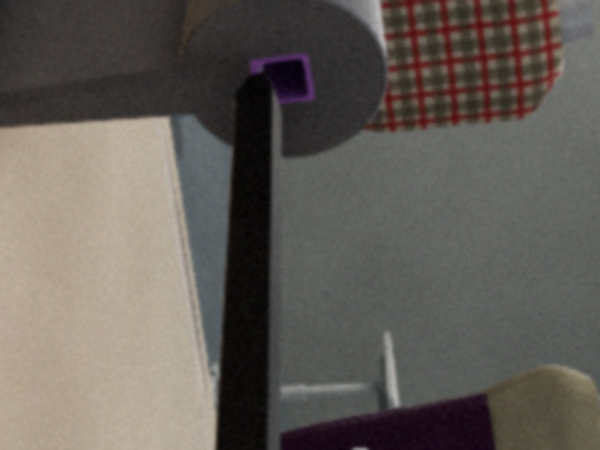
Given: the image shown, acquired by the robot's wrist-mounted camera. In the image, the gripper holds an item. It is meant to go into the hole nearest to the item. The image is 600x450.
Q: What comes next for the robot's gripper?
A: Turn the item 6 deg clockwise, as seen from its tail end. Move the item 3.7 mm right and 1.6 mm away from the camera. Then slide it straight in.
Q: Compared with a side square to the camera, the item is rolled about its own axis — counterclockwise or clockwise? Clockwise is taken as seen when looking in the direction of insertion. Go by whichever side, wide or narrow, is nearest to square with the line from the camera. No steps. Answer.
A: counterclockwise
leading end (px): (259, 79)
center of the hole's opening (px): (282, 80)
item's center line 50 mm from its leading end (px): (251, 327)
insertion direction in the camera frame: [0.10, -0.57, 0.82]
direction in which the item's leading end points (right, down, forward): [0.10, -0.59, 0.80]
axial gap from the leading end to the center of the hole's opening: 2.1 mm
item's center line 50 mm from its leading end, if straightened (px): (251, 320)
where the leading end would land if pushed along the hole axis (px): (259, 71)
